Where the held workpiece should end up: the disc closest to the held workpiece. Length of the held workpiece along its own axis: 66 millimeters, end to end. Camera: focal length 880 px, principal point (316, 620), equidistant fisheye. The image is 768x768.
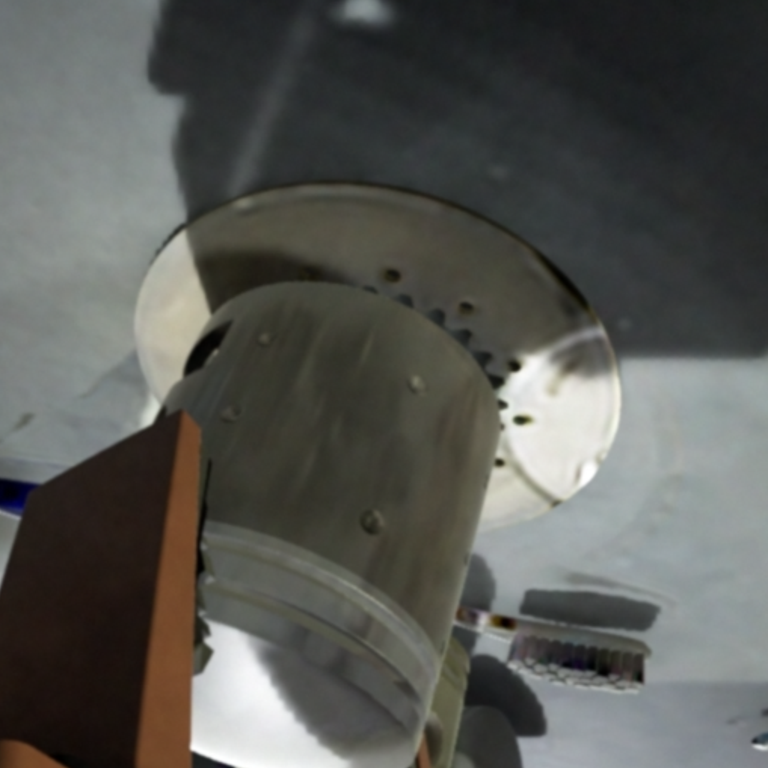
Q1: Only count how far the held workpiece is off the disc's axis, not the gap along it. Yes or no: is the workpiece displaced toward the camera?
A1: Yes

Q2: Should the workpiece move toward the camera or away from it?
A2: away

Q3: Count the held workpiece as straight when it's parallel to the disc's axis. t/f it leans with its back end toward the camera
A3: false

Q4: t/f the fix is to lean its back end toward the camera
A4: true

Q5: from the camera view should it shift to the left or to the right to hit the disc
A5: to the right

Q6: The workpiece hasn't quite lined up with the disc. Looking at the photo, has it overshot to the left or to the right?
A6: It has overshot to the left.

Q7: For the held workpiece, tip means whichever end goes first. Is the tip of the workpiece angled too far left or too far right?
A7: Too far right

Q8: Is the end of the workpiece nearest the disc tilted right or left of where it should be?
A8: right
